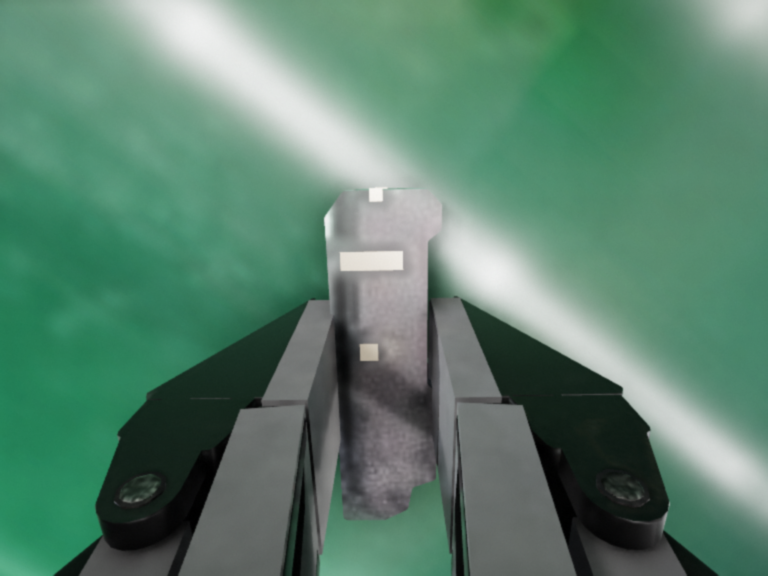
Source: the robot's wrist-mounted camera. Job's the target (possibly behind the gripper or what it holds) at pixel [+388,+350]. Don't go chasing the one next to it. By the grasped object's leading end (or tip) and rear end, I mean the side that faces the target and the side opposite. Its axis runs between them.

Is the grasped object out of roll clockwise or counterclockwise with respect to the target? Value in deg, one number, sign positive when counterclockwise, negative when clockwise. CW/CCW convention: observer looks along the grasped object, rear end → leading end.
0

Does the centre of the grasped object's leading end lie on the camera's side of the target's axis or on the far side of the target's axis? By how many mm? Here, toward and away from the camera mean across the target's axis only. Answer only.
0.1 mm to the camera's side
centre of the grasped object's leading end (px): (386, 364)
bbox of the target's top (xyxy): [335, 187, 438, 486]
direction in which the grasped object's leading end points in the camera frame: [0.02, -0.26, 0.97]

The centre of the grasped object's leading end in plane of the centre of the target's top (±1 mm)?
no
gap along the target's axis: 7.2 mm
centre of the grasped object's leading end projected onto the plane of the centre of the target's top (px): (386, 350)
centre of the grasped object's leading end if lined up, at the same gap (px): (388, 364)
